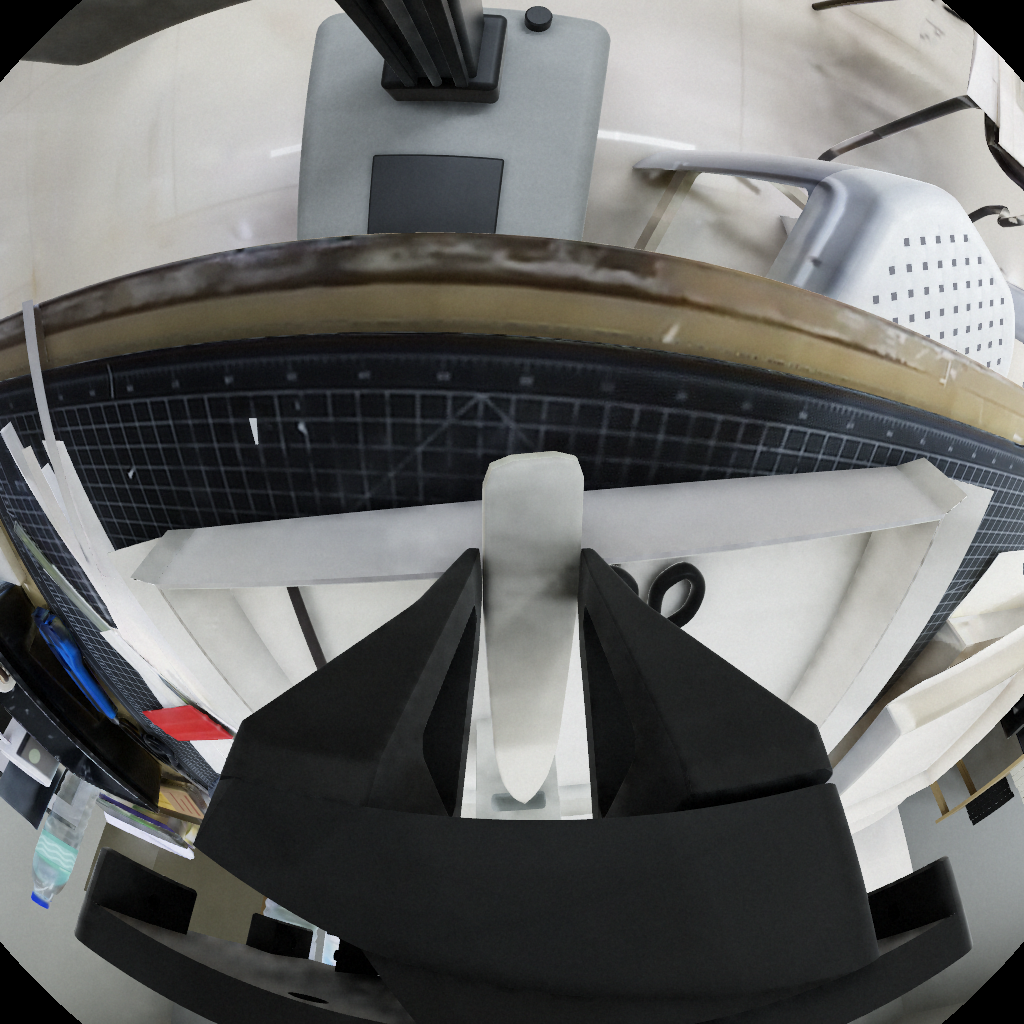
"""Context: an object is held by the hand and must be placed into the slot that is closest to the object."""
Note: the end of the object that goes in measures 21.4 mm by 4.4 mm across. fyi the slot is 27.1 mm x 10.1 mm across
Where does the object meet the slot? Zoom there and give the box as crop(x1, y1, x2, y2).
crop(460, 720, 570, 830)
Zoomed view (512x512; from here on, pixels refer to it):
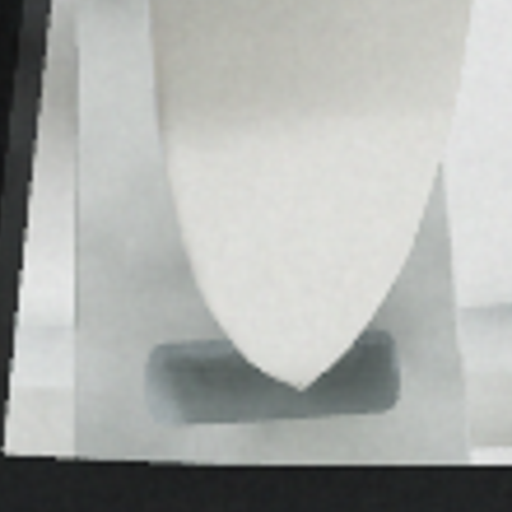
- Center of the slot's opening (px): [272, 378]
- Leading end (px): [296, 374]
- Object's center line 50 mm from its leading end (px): [306, 180]
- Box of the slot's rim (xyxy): [145, 329, 400, 426]
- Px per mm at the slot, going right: 9.4
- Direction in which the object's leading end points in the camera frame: [0.00, 0.83, 0.55]
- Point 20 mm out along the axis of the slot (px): [254, 314]
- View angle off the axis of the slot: 20°
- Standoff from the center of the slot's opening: 0 mm
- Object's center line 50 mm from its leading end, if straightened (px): [251, 192]
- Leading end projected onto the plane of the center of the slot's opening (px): [296, 375]
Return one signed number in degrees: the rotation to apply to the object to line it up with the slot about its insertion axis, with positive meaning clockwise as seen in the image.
9
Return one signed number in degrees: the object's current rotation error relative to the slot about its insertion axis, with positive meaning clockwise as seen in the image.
-9
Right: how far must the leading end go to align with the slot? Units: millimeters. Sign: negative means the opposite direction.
-3
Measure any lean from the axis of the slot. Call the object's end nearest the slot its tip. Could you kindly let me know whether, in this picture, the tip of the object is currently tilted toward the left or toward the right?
The tip is tilted toward the left.
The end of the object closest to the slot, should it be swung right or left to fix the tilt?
It should be swung right.
